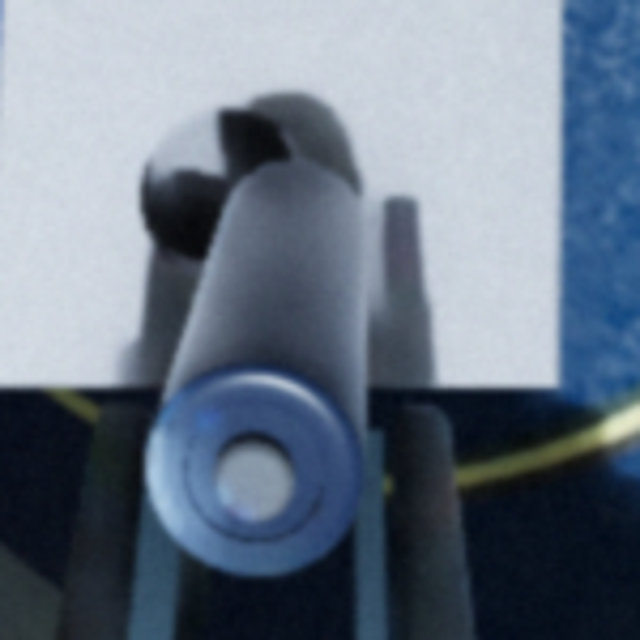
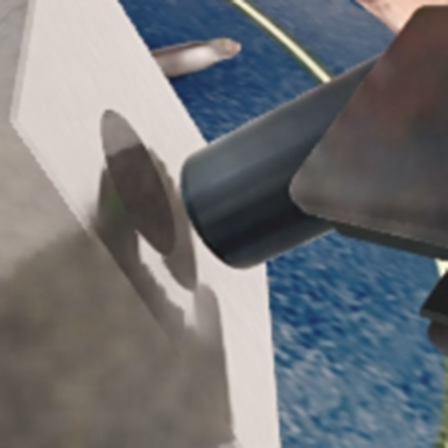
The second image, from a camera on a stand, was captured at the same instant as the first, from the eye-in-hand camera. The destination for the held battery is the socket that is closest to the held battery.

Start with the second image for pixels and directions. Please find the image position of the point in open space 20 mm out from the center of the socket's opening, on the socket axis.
(306,111)
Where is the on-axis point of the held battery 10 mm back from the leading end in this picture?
(291,175)
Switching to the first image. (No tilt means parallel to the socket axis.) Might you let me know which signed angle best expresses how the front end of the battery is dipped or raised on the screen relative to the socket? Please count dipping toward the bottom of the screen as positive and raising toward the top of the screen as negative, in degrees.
-9°
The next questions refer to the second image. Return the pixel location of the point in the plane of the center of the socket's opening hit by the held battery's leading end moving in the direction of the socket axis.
(164,234)
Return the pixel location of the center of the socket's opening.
(138,181)
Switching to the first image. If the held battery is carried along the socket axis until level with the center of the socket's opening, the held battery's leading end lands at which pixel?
(284,220)
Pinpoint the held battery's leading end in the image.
(294,230)
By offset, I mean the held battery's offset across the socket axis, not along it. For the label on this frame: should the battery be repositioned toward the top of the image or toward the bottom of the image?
Top
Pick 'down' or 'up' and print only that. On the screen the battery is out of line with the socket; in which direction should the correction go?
up
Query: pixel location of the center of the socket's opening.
(226,194)
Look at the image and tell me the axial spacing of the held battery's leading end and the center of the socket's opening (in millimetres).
6
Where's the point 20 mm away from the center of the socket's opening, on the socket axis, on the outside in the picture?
(248,225)
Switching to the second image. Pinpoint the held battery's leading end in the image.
(216,212)
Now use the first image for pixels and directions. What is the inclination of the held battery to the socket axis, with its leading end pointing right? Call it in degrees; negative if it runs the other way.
11
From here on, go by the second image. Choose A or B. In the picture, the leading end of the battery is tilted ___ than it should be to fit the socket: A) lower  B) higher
A
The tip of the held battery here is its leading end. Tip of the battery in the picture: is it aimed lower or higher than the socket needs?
lower
